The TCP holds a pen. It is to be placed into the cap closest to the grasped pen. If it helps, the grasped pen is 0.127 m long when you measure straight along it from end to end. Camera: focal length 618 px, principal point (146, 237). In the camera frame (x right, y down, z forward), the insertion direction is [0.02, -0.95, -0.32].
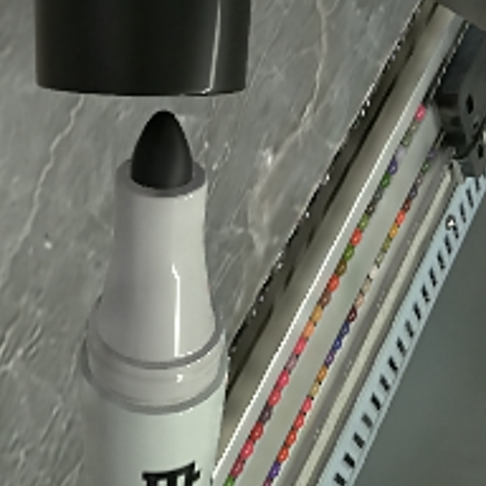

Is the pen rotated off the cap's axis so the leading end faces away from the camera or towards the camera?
towards

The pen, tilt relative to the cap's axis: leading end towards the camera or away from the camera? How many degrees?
16.7° towards
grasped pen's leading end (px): (163, 111)
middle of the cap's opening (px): (141, 86)
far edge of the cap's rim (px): (142, 79)
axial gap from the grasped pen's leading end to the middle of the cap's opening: 1.6 mm
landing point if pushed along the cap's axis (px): (164, 86)
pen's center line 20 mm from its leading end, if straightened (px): (156, 366)
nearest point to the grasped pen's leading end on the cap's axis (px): (140, 110)
